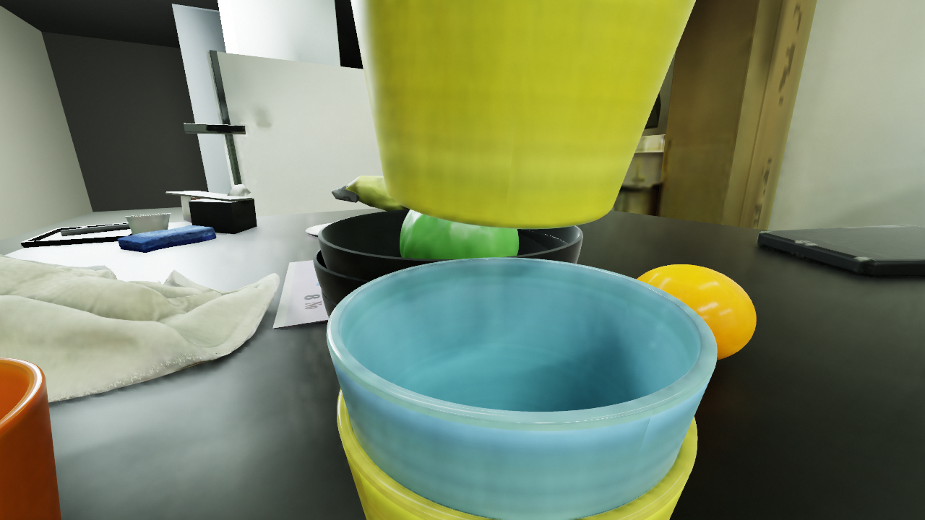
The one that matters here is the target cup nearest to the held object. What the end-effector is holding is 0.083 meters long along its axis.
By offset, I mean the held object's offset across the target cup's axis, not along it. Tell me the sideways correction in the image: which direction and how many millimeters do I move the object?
Right, 3.4 mm
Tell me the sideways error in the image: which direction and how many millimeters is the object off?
Left, 3.4 mm
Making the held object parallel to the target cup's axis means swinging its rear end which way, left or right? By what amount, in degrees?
Left, 5 degrees
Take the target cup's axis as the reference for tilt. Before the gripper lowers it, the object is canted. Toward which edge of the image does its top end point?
Right
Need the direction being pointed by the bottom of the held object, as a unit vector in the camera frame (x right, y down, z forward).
[-0.05, 0.91, 0.41]
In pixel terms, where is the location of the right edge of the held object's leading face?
(607, 203)
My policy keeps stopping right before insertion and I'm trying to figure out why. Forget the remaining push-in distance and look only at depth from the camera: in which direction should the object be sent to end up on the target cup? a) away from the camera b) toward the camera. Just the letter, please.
b
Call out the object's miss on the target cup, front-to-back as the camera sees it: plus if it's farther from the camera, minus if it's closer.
+15.2 mm
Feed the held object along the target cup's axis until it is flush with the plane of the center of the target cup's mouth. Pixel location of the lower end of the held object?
(495, 280)
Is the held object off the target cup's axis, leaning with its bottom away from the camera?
Yes
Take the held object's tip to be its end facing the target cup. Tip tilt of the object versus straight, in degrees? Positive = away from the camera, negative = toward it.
+9°
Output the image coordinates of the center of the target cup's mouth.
(508, 302)
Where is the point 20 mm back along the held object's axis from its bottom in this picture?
(504, 109)
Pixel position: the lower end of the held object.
(496, 194)
